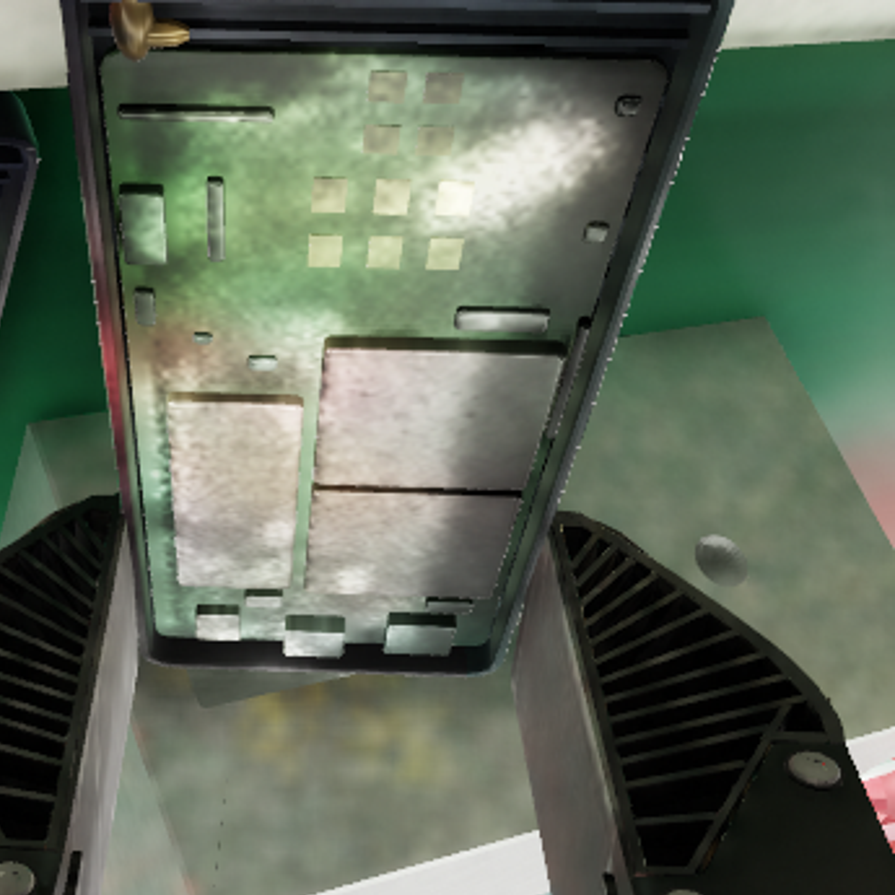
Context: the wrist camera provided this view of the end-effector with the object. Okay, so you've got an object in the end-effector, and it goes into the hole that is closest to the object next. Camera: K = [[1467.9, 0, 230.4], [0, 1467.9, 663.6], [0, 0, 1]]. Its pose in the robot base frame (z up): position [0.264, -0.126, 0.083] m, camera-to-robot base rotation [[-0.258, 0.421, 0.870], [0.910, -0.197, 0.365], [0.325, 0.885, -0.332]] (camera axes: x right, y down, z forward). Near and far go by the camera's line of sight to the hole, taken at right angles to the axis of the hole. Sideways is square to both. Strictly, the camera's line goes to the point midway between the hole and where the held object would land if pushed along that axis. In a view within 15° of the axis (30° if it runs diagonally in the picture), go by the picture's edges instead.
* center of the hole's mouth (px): (347, 643)
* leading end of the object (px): (319, 648)
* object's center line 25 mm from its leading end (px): (327, 554)
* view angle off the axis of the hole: 33 deg
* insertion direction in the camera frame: [-0.26, 0.42, 0.87]
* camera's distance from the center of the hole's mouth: 22.0 cm
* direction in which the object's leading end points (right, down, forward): [0.01, 0.46, 0.89]
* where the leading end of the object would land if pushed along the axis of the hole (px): (297, 678)
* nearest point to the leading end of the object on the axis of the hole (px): (371, 612)
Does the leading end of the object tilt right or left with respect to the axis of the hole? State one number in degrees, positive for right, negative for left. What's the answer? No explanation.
14
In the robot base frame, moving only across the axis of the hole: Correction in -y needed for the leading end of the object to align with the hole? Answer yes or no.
no
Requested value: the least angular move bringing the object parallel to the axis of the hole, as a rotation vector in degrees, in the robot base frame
[0, 7, -14]
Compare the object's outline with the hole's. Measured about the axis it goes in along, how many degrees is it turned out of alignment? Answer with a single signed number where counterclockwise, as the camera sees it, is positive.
-22 degrees
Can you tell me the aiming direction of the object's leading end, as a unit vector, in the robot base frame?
[0.96, 0.25, 0.11]
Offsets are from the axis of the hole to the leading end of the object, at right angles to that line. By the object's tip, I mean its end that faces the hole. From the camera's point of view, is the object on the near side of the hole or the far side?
The near side.
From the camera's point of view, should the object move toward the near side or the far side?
Toward the far side.
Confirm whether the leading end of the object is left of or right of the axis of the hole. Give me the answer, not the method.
left
